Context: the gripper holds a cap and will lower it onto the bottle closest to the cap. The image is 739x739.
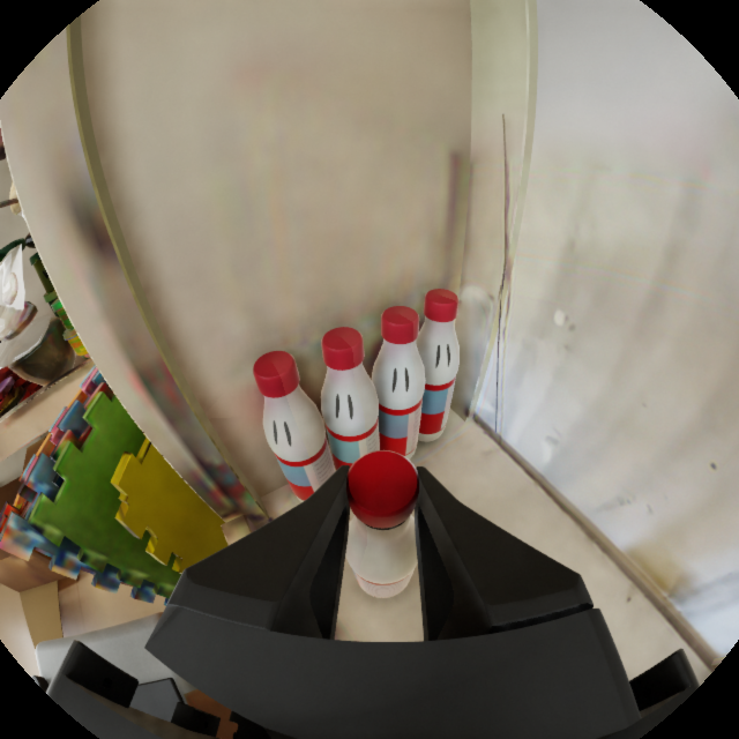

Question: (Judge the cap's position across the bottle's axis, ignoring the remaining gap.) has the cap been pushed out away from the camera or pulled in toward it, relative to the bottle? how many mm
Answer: pushed out away from the camera, 2.1 mm
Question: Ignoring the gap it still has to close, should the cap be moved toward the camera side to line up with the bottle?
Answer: Yes
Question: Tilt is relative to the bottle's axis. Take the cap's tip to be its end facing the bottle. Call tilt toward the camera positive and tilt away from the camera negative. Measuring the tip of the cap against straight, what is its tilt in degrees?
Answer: -5°
